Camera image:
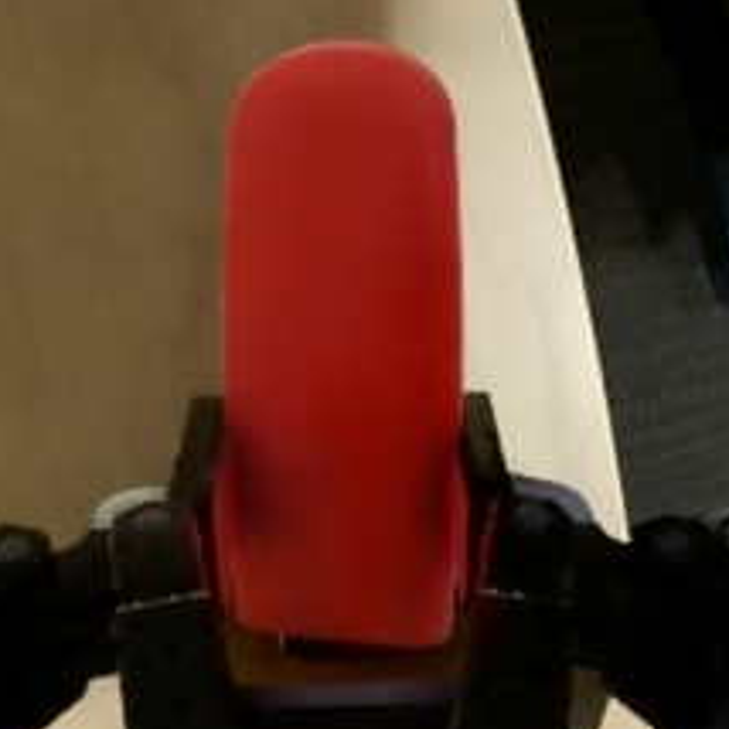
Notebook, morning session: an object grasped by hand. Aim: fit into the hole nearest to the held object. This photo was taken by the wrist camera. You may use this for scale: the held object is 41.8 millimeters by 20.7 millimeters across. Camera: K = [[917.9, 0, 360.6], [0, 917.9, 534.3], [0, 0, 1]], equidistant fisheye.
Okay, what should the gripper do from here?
Tilt the object's rear end 4° closer to the camera, pivoting on its leading end. Roll it 11° counterclockwise, as seen from its rear end. Shift the object 8.7 mm right and 2.4 mm farther from the camera. Then push it straight in.

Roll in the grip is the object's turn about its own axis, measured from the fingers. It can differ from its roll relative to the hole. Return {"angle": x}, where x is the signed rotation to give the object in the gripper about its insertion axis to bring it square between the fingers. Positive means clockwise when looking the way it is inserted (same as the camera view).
{"angle": -9}

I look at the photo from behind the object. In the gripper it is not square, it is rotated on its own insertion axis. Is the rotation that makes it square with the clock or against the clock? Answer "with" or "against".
against

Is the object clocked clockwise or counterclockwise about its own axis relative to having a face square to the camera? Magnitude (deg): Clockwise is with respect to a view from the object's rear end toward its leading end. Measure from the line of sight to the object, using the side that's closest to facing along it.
clockwise, 9°

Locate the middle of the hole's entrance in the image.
(389, 614)

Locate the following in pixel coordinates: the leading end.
(346, 605)

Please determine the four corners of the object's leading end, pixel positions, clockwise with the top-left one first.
(255, 563), (455, 581), (448, 651), (232, 629)

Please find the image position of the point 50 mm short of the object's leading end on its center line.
(345, 379)

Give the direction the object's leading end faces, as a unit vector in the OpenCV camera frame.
[0.00, 0.80, 0.60]

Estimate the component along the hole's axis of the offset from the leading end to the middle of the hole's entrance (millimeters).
5.0 mm

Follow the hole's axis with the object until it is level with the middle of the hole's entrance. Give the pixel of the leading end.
(347, 622)
